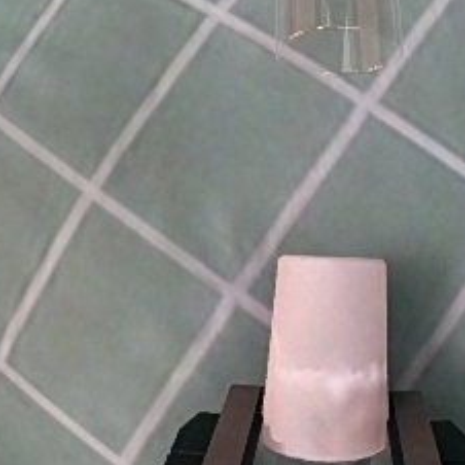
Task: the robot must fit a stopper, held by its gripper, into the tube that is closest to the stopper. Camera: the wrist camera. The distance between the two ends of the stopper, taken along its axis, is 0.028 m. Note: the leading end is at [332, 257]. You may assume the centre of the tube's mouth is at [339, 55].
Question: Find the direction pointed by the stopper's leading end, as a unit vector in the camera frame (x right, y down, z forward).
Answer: [0.04, -1.00, -0.02]

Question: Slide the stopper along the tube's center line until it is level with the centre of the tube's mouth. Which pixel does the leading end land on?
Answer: [327, 56]

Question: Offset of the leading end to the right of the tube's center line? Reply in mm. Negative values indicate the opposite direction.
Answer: -1.8

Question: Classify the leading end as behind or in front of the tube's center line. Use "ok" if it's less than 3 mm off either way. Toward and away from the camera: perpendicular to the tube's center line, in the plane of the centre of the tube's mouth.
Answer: ok

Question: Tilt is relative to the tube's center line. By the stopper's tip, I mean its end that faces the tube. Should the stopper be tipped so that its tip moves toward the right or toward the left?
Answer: Its tip should move toward the left.

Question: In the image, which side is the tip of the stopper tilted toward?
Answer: Right
